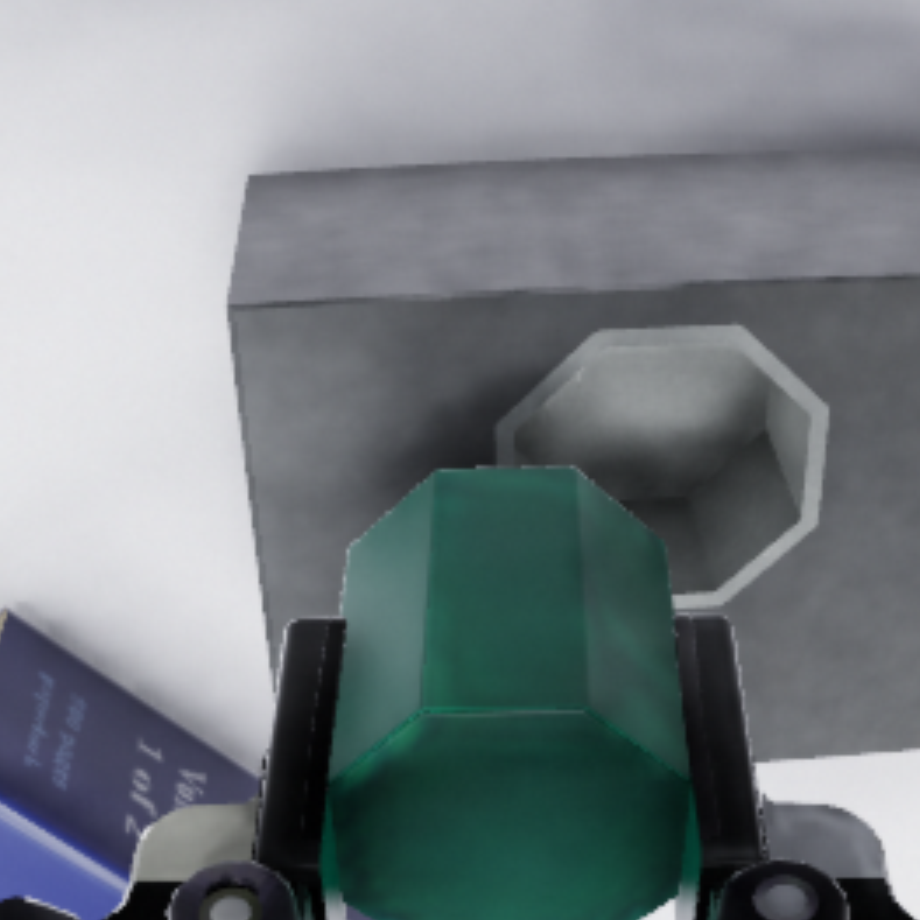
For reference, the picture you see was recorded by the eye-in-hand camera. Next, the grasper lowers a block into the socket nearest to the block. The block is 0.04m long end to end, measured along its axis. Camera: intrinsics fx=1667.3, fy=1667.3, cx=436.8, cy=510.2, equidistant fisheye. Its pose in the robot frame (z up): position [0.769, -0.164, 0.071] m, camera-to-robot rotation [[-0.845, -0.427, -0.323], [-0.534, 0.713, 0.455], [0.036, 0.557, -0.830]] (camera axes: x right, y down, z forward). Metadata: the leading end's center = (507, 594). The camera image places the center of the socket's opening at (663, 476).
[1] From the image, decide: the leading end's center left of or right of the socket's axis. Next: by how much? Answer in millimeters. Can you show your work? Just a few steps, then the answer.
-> Leading end at (507, 594), socket at (663, 476)
Gap along the axis ≈ 23.0 mm
Pushed straight in, it lands at (494, 488)
Its miss has a component of 168.3 px left
Scale that way ≈ 7.68 px/mm
Offset = 168.3 / 7.68 = 21.9 mm
Answer: left, 21.9 mm
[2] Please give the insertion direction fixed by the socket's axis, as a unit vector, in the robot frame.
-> [0.00, 0.00, -1.00]
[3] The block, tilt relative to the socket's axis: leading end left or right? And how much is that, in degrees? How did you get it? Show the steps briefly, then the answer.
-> Leading end at (507, 594)
30 mm back along its center line: (510, 775)
If it were straight, that would be at (527, 766)
The difference has a component of 18.5 px left
At about 9.54 px/mm, that's 18.5 / 9.54 = 1.9 mm
Its tail end leans asin(1.9 / 30) = 4° that way, so its leading end points right
Answer: right, 4°
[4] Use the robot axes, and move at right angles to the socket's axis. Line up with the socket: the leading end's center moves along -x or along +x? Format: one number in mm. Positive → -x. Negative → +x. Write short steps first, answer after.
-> Move right ≈ 21.9 mm, along [-0.72, -0.70, 0.00]
Move farther from the camera ≈ 3.2 mm, along [-0.70, 0.72, 0.00]
x: 21.9 × -0.72 + 3.2 × -0.7 = -18.0 mm
Answer: +18.0
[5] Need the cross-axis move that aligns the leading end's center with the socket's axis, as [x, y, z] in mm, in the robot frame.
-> [-17.9, -13.1, 0.0]
